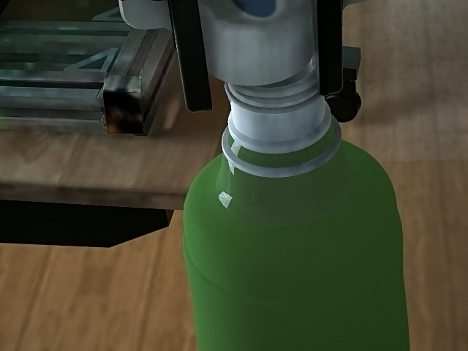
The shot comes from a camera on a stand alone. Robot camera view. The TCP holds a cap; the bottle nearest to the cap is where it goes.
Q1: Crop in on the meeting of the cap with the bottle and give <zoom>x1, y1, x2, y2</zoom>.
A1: <zoom>160, 0, 390, 230</zoom>
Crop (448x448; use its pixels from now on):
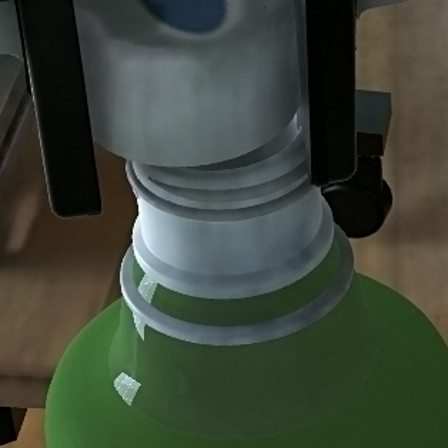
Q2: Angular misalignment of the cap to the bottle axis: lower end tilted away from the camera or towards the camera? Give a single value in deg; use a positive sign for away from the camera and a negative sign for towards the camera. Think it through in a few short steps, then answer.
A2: If it were straight, the cap would be seen about 57° from end-on
It's seen about 54° from end-on
Its top leans 57 - 54 = 3° towards the camera, so its lower end points away from the camera
So: 3
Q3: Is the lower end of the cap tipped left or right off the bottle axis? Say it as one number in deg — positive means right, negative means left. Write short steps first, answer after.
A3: Lower end at (190, 99)
10 mm back along its center line: (183, 38)
If it were straight, that would be at (183, 36)
The difference has a component of 0.0 px right
At about 7.58 px/mm, that's 0.0 / 7.58 = 0.0 mm
Its top leans asin(0.0 / 10) = 0° that way
So: 0
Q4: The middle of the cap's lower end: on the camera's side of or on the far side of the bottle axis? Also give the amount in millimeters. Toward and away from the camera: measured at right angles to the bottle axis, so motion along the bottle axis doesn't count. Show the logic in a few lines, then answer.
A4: Lower end at (190, 99), bottle at (221, 122)
Gap along the axis ≈ 5.7 mm
Pushed straight on, it lands at (193, 134)
Its miss has a component of 9.1 px towards the camera
Scale that way ≈ 4.04 px/mm
Offset = 9.1 / 4.04 = 2.3 mm
So: camera's side, 2.3 mm
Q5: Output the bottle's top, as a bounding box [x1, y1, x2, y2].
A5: [128, 72, 315, 176]
